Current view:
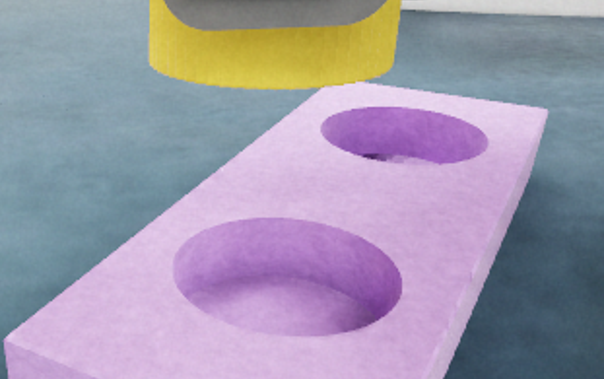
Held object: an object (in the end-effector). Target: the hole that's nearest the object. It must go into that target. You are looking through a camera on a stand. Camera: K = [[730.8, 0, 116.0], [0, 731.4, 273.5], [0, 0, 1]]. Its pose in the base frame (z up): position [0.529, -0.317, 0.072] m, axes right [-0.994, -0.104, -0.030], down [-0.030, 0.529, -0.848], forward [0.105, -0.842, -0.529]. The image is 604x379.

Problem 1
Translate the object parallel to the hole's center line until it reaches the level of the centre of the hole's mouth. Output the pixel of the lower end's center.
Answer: (251, 264)
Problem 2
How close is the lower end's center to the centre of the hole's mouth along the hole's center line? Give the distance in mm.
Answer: 29.7 mm
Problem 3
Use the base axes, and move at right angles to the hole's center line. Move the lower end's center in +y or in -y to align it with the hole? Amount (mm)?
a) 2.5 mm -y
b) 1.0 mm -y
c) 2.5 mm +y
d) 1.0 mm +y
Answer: d
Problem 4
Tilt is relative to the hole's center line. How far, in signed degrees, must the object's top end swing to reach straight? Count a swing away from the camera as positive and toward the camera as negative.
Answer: -4°
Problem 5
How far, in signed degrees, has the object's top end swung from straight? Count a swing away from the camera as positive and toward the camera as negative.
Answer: +4°
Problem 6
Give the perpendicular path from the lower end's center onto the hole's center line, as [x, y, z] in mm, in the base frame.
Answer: [-4.6, 1.0, 0.0]
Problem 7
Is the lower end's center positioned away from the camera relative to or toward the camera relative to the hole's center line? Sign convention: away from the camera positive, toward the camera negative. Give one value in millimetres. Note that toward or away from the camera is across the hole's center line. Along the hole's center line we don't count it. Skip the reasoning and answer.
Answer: 0.5
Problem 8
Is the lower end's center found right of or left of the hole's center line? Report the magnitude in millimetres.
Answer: left, 4.7 mm
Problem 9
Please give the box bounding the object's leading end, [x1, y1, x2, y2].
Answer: [149, 39, 392, 90]
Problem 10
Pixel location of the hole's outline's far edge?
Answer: (286, 218)
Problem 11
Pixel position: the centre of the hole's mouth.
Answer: (283, 269)
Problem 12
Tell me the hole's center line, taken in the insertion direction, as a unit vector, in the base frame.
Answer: [0.00, 0.00, -1.00]
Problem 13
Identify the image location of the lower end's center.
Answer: (267, 61)
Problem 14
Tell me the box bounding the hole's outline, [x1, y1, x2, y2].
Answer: [171, 217, 402, 337]
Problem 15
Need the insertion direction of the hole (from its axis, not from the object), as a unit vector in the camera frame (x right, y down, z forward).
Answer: [0.03, 0.85, 0.53]
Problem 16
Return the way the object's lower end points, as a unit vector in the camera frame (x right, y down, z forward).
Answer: [0.03, 0.88, 0.47]
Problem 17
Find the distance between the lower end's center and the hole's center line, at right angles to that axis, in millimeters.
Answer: 4.7 mm
